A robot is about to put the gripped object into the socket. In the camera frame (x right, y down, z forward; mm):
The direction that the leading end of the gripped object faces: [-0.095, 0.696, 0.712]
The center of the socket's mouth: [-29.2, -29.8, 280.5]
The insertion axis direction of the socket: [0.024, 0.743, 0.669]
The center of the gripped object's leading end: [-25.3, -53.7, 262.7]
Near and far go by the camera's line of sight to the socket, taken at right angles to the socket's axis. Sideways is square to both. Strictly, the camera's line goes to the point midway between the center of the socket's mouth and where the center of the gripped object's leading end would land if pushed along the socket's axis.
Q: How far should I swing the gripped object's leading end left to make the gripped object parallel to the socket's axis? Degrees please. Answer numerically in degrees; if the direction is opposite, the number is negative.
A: -6

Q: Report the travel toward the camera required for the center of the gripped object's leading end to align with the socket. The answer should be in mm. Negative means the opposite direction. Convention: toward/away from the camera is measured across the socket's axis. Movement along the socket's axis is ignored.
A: 2.2

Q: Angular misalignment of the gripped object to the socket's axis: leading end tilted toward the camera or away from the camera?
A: Away

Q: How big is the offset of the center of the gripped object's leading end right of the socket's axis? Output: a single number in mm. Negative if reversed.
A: 5.0
